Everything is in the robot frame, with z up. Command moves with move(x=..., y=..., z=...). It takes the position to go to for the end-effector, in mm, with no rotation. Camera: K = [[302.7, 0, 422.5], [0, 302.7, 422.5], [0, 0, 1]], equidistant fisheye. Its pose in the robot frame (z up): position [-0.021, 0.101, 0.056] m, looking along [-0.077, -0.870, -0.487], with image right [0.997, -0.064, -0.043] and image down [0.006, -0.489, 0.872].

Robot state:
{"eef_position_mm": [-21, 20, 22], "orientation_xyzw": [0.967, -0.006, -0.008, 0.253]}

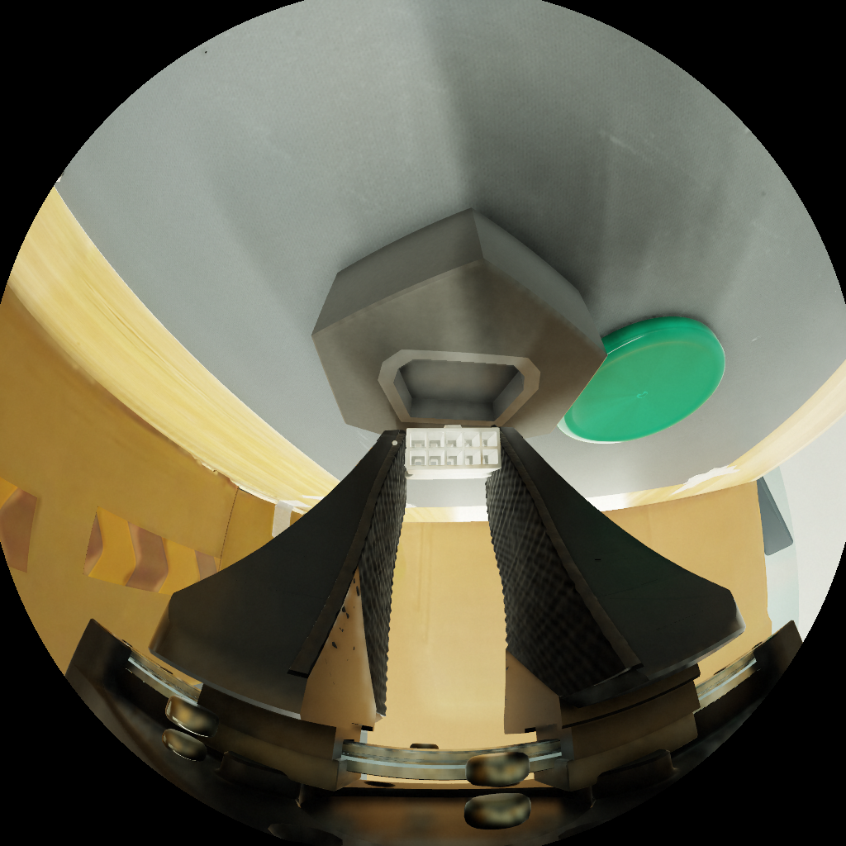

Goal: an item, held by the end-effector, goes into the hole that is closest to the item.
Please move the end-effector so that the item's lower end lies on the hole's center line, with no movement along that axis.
move(x=-18, y=26, z=22)

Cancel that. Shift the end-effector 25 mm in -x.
move(x=-46, y=20, z=22)
